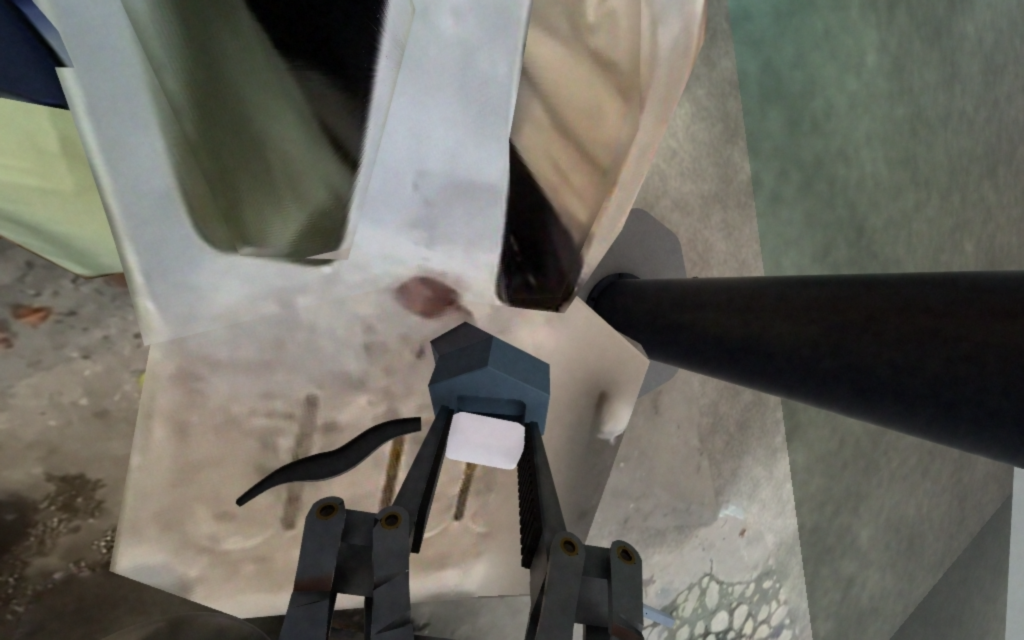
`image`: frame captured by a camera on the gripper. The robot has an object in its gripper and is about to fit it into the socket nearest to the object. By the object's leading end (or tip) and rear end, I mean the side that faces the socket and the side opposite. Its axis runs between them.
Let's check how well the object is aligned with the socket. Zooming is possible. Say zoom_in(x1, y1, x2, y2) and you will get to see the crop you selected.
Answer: zoom_in(410, 340, 570, 500)
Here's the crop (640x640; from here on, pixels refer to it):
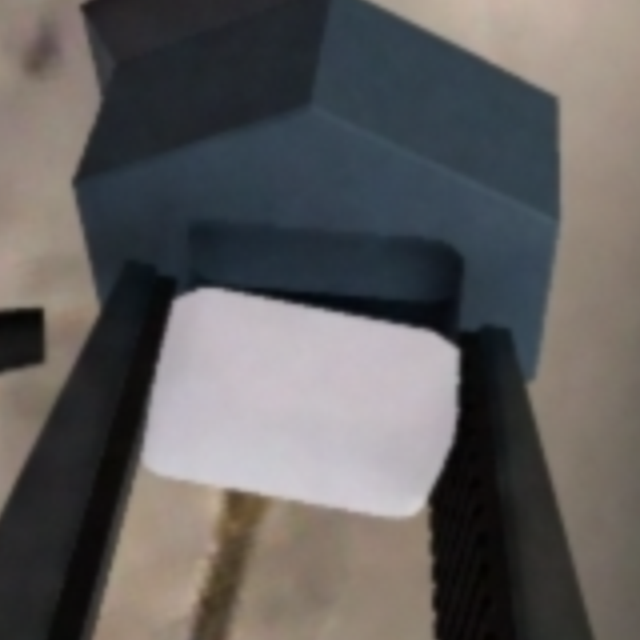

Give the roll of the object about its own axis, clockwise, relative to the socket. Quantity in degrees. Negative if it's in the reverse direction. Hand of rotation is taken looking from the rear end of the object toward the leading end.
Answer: 12

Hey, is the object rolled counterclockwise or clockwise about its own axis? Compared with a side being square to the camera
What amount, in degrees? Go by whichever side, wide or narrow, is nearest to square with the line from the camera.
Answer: 6° clockwise

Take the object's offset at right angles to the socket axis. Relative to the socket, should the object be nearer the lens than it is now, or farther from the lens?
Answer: Farther

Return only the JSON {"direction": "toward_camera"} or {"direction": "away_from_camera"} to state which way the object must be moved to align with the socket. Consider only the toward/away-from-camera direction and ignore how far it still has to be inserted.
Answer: {"direction": "away_from_camera"}

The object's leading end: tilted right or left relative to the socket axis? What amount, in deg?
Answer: 1° left

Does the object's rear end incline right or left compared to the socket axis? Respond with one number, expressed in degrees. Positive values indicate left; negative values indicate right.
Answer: -1
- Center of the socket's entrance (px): (316, 290)
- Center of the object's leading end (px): (308, 350)
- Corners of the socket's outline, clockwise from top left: (163, 216), (466, 241), (456, 358), (181, 334)
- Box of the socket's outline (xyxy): [163, 216, 466, 358]
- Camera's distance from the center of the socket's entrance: 19.3 cm
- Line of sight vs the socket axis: 56°
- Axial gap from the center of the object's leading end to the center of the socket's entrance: 12 mm
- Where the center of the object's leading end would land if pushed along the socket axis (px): (319, 279)
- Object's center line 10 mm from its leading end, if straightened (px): (298, 416)
